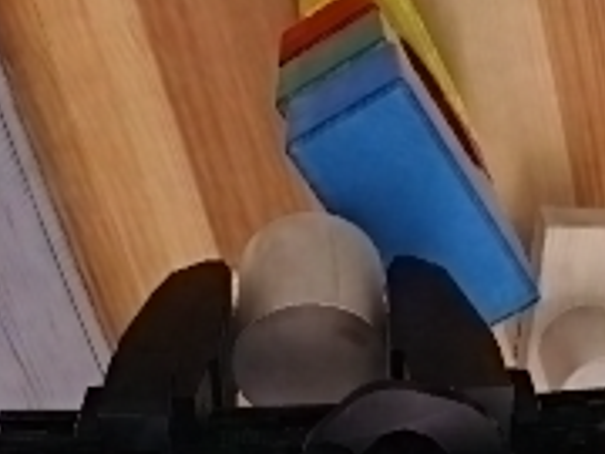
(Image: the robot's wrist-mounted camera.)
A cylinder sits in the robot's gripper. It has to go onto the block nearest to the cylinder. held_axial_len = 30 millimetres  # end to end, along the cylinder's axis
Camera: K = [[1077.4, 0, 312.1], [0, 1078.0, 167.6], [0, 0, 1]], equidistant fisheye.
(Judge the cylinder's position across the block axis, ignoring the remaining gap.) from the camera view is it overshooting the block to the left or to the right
to the left
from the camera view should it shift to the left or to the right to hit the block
to the right
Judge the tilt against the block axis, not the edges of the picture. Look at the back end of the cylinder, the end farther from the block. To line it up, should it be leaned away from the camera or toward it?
Toward it
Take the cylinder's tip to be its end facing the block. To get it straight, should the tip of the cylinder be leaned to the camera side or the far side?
Lean it 6° to the far side.
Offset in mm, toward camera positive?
-2.1 mm
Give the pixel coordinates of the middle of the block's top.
(418, 229)
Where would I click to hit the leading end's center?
(310, 271)
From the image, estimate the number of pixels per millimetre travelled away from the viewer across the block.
4.3
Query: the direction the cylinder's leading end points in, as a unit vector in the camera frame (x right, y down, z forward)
[0.00, -0.48, 0.88]
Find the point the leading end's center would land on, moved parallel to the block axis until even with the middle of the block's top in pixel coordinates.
(310, 248)
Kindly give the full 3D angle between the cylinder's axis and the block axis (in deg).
6
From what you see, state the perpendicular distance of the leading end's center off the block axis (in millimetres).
22.7
